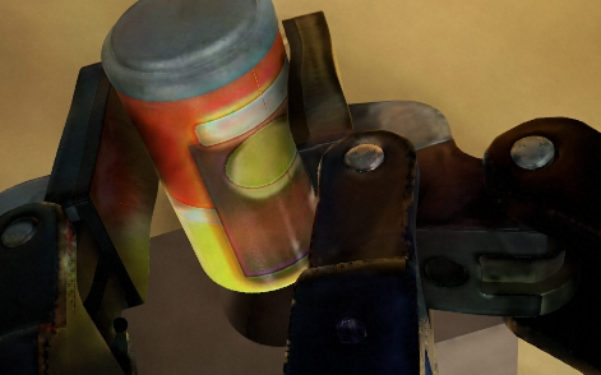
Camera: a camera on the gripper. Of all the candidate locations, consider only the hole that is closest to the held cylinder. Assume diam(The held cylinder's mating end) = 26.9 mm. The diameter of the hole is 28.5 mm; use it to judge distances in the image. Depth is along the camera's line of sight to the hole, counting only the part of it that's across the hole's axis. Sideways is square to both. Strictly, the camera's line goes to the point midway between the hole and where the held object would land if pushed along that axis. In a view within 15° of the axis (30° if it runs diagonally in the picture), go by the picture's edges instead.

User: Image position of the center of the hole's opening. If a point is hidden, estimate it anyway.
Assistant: (286, 282)

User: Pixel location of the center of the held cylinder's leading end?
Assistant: (268, 239)

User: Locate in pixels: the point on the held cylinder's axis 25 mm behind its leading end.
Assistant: (230, 143)

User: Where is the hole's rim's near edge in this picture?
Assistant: (313, 340)

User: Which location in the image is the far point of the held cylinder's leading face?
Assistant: (247, 195)

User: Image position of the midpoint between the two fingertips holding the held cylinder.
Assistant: (217, 86)

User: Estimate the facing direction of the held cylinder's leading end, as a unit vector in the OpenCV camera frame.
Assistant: [0.23, 0.69, 0.69]

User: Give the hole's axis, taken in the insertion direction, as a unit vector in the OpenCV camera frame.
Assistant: [0.20, 0.54, 0.82]

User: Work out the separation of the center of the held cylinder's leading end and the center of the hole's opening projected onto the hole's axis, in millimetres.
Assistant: 17.3 mm

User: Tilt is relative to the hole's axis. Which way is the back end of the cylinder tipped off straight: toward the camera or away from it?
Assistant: The back end is tipped away from the camera.

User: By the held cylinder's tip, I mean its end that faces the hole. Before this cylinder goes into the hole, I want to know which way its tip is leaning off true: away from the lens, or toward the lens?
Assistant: Toward the lens
